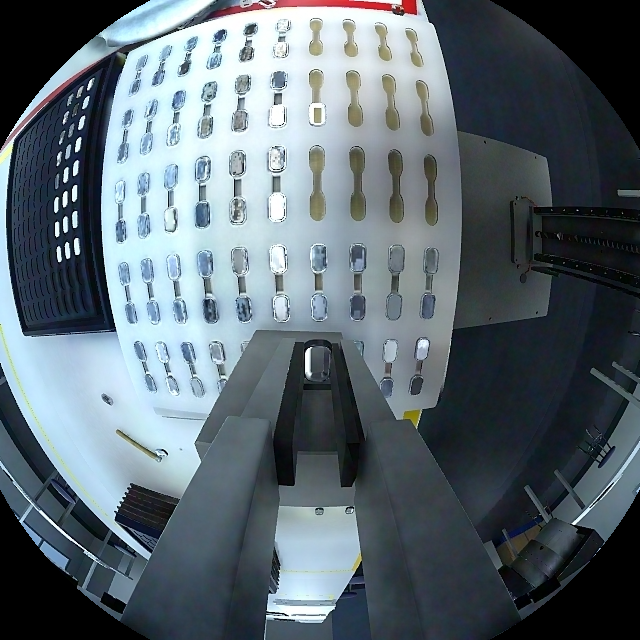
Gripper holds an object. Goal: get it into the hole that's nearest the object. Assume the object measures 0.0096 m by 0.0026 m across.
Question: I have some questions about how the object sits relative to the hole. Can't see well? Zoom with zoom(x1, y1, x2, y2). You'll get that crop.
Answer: zoom(270, 310, 370, 410)
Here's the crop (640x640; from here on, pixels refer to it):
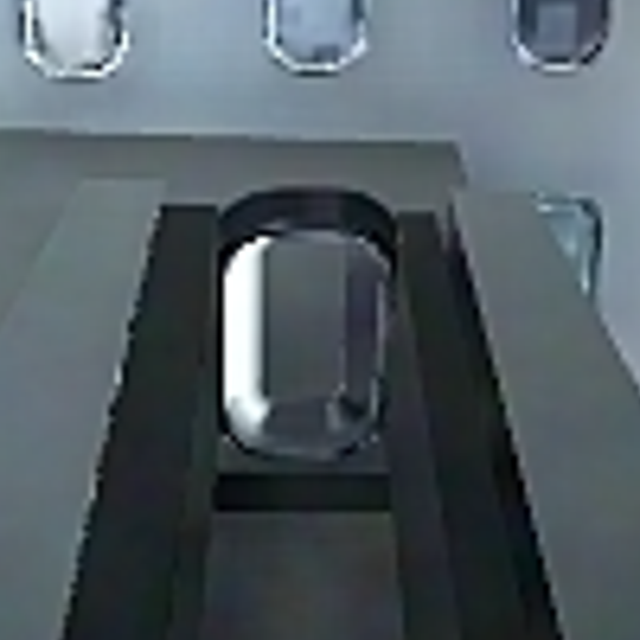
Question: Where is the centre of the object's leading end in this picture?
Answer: (299, 450)
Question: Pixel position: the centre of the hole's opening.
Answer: (295, 492)
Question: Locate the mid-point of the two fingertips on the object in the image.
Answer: (302, 315)
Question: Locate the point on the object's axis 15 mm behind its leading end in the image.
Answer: (307, 215)
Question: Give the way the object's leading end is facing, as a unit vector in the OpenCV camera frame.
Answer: [-0.03, 0.88, 0.48]
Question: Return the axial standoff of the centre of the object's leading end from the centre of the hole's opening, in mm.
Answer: 4.1 mm
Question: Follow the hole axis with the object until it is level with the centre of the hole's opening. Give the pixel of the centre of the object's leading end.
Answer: (297, 514)
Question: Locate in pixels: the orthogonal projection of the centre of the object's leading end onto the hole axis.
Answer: (298, 428)
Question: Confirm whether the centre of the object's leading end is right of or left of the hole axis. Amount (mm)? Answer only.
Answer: right, 0.1 mm
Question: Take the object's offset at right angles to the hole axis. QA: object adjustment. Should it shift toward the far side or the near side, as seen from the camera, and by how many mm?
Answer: Far side, 2.2 mm
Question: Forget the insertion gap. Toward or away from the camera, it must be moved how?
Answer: Away from the camera
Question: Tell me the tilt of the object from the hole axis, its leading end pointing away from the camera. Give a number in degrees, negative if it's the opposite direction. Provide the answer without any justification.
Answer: 10.6
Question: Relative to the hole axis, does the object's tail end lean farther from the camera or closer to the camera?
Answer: closer
